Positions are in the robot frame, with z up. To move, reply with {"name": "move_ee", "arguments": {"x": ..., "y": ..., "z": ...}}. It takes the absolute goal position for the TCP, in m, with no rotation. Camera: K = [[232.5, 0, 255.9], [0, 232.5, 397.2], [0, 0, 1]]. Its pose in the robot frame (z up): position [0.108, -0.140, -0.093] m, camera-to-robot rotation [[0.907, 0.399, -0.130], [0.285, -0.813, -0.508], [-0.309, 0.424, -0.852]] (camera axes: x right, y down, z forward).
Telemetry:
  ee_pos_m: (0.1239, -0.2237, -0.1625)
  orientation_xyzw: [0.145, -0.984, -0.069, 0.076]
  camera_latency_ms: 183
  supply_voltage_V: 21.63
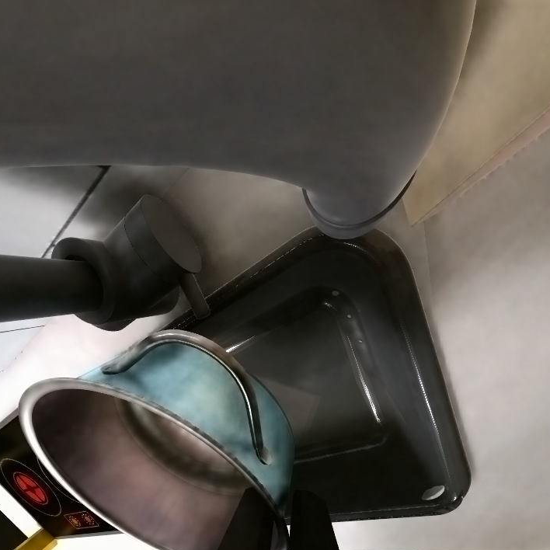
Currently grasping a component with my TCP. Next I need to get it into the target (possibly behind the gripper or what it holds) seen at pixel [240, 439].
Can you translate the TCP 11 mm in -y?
{"name": "move_ee", "arguments": {"x": 0.1239, "y": -0.2347, "z": -0.1625}}

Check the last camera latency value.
183 ms
